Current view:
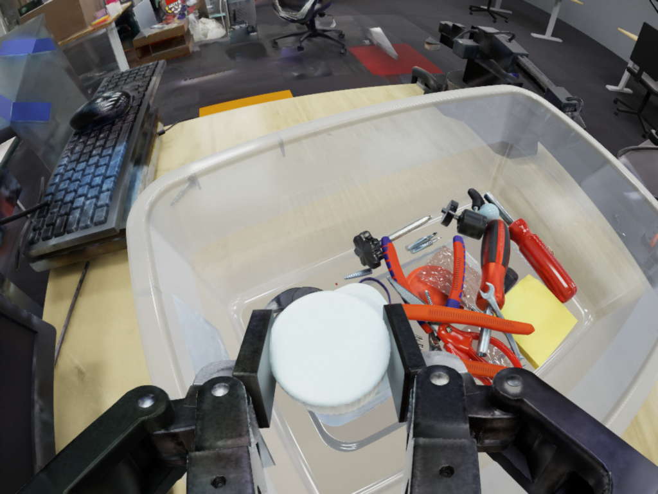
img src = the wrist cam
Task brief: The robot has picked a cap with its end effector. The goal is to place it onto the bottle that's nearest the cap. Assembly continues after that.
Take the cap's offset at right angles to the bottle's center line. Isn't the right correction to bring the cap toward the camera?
No
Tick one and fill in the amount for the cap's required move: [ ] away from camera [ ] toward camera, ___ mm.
Away from camera, 20.6 mm
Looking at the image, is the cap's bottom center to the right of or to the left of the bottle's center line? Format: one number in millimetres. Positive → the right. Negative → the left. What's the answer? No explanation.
-6.2
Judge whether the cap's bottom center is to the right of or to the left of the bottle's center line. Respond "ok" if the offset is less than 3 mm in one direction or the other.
left
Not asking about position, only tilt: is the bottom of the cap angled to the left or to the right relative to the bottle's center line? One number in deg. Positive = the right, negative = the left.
4
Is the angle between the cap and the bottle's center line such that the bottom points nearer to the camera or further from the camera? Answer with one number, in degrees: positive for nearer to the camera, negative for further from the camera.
-1
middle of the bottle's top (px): [352, 321]
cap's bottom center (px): [331, 361]
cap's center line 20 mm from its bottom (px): [328, 345]
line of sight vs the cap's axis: 15 degrees
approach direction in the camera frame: [0.00, 0.58, 0.81]
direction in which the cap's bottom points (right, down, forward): [0.06, 0.57, 0.82]
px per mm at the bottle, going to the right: 2.4
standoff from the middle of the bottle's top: 8.4 mm
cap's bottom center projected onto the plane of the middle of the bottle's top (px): [331, 367]
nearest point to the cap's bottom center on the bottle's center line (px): [353, 313]
